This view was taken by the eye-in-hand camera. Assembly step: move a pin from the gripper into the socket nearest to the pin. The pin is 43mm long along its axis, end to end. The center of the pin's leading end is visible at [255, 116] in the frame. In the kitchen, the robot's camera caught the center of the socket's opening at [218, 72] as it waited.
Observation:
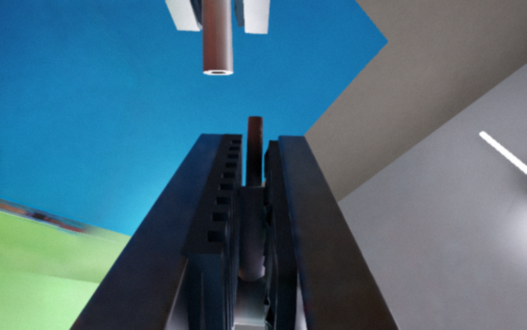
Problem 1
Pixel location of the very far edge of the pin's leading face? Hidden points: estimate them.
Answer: [255, 117]

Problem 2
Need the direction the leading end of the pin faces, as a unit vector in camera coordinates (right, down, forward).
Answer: [0.03, -1.00, 0.03]

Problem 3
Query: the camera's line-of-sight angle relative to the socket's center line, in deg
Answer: 79°

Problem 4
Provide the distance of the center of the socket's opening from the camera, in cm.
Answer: 7.3 cm

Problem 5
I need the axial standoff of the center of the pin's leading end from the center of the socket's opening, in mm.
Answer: 9.2 mm

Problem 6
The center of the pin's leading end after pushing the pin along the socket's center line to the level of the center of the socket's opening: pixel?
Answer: [257, 71]

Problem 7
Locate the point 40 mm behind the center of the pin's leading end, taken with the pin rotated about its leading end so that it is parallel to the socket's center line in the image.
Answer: [249, 298]

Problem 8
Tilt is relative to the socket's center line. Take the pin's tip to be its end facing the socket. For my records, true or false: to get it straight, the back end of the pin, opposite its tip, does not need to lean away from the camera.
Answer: False

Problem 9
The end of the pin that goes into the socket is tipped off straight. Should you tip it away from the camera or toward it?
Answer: toward
